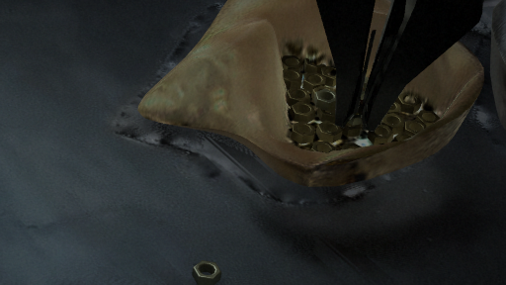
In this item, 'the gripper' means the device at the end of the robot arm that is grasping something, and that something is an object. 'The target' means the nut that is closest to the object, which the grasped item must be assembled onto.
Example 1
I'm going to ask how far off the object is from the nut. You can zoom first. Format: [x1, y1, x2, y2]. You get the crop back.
[300, 80, 400, 180]
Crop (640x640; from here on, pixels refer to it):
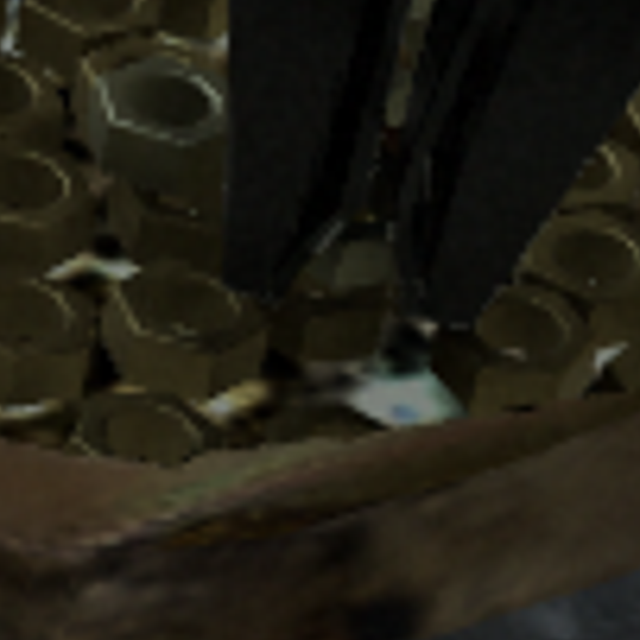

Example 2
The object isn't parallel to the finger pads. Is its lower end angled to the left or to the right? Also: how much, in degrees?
Can't tell exactly from this view: probably between 42° left and 31° right. A closer look or another angle would help.

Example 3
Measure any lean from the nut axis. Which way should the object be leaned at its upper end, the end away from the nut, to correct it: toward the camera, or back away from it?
Back away from it

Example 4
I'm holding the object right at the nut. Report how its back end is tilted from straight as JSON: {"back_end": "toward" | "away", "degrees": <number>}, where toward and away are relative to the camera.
{"back_end": "toward", "degrees": 7}

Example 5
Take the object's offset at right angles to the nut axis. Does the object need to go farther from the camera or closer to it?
Farther from the camera, by 4.3 mm.

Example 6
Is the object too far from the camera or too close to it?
Too close to the camera, by 4.3 mm.

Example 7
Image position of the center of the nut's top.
(322, 266)

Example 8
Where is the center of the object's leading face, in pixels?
(341, 235)

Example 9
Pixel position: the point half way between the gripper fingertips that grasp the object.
(346, 202)

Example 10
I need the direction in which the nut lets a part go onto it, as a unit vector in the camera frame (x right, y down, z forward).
[-0.13, 0.78, 0.61]

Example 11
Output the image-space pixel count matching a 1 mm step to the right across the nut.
18.0

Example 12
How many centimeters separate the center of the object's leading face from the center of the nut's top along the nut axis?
0.55 cm

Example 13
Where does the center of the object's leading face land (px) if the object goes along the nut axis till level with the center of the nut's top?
(324, 314)

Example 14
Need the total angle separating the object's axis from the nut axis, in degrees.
8
